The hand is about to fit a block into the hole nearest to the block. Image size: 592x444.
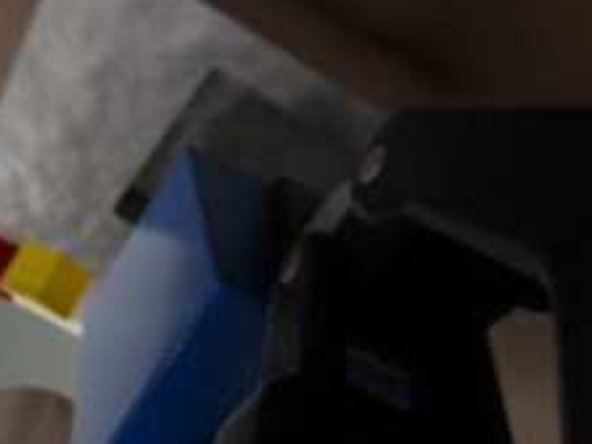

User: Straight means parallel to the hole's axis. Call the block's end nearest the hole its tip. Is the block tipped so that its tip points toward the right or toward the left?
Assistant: Its tip points toward the left.

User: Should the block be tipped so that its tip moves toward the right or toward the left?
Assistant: Its tip should move toward the right.

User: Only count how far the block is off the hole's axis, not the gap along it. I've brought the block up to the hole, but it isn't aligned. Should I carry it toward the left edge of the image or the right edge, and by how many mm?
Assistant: The right edge, 3 mm

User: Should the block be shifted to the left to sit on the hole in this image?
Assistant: No

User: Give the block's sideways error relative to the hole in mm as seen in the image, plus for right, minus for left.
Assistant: -3 mm

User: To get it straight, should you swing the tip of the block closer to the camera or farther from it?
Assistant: closer

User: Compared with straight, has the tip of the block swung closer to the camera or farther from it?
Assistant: farther

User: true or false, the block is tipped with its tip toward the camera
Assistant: false

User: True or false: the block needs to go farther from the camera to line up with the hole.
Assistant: False

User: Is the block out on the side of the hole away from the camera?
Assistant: Yes
